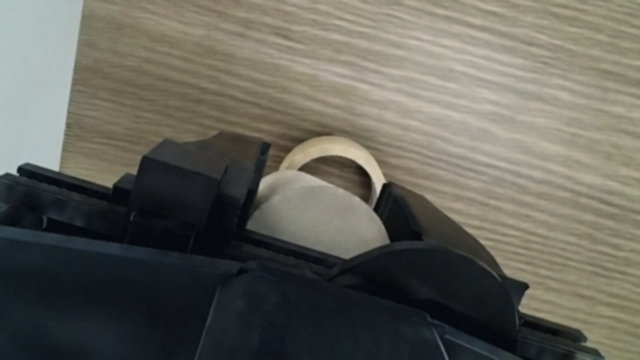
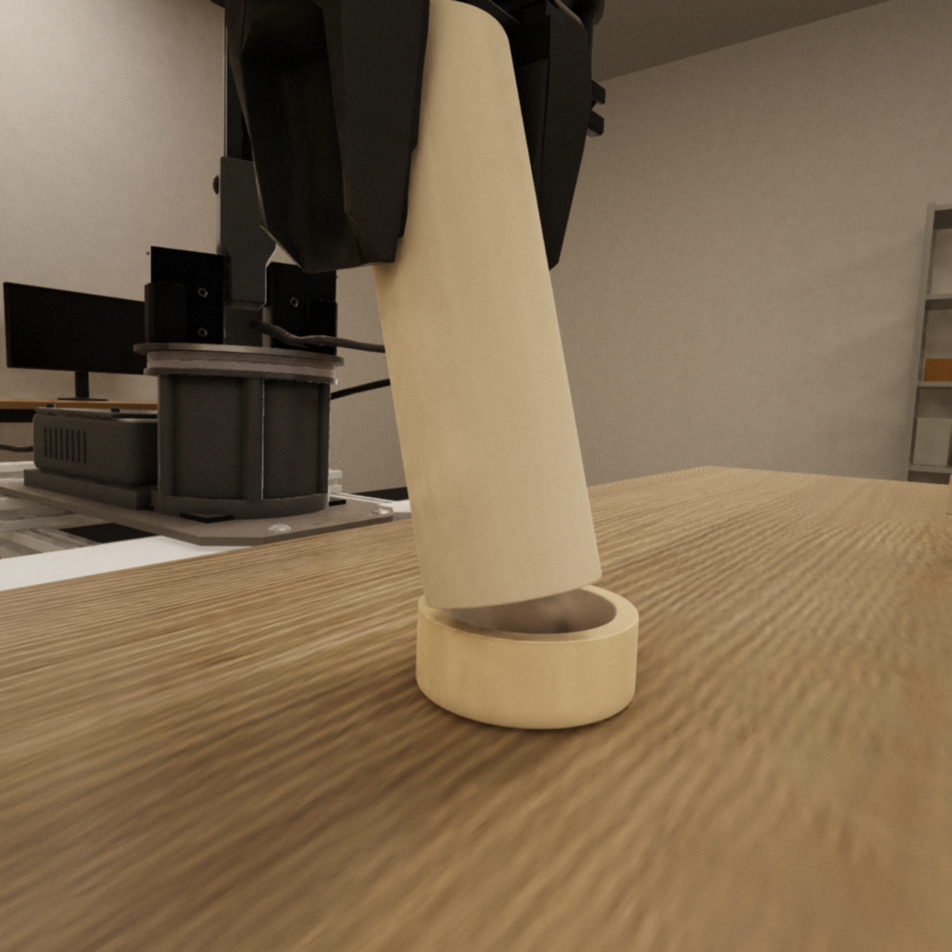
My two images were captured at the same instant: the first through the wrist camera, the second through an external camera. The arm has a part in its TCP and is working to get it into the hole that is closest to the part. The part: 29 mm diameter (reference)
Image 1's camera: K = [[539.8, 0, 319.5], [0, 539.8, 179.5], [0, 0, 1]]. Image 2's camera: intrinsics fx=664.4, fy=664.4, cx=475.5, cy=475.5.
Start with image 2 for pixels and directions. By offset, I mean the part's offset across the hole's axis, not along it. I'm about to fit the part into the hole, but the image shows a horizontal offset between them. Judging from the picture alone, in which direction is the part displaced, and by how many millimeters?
Left, 2.5 mm.
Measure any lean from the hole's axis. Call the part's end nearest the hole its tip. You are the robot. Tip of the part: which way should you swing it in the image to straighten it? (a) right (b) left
b
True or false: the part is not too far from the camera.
True
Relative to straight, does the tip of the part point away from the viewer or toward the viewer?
toward
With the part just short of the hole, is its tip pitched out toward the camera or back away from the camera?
Out toward the camera
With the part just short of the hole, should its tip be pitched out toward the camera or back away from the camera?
Back away from the camera
